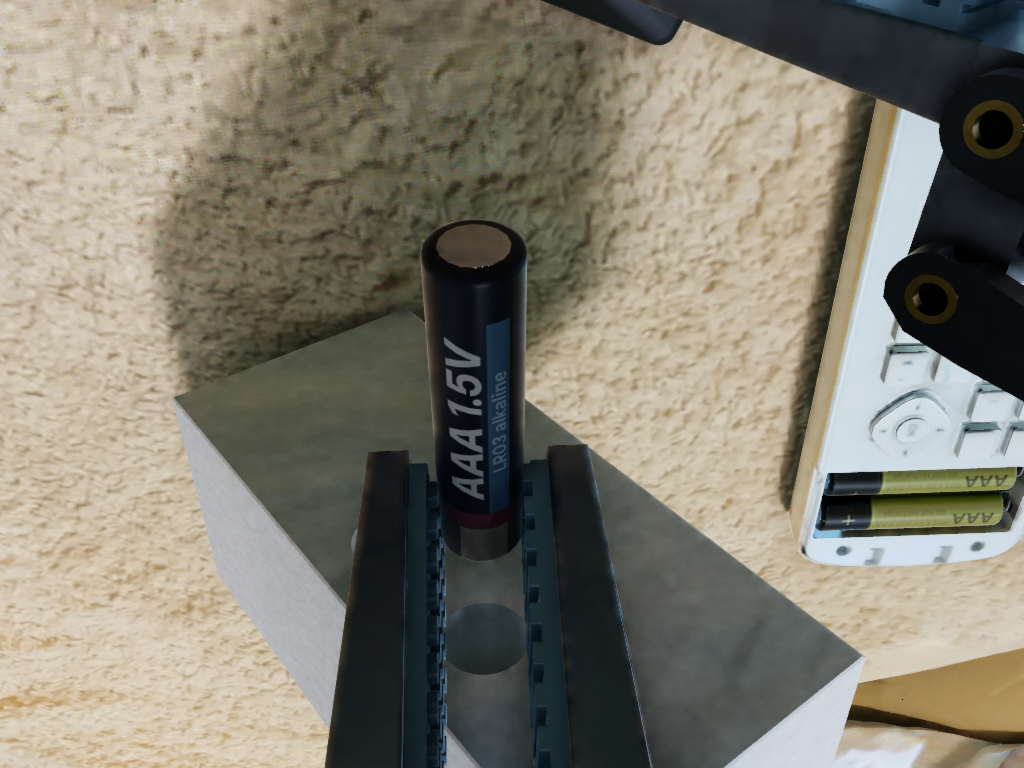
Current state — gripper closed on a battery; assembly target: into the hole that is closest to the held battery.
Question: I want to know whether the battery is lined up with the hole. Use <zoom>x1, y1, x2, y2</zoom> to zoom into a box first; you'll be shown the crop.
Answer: <zoom>170, 180, 720, 730</zoom>
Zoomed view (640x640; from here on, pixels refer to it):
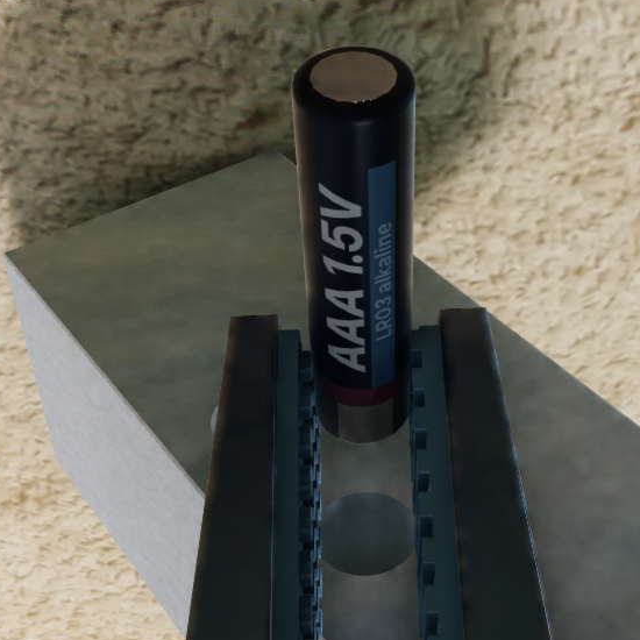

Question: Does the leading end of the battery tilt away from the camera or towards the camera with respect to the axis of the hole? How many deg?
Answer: 7 degrees away

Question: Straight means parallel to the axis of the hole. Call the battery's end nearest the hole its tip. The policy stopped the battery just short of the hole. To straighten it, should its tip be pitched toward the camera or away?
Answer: Its tip should be pitched toward the camera.

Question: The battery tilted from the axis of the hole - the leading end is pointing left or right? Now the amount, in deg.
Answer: 0 degrees

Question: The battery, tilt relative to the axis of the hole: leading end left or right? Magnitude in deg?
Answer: 0 degrees

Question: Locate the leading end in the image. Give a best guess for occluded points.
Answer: (363, 414)

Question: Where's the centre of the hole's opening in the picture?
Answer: (365, 532)

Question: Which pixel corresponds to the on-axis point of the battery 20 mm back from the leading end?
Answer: (359, 285)

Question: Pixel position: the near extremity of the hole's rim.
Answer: (367, 575)

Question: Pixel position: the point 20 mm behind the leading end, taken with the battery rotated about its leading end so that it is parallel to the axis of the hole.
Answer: (357, 267)

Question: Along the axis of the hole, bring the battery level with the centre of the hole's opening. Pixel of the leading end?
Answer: (367, 532)

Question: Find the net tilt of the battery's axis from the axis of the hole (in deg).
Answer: 7
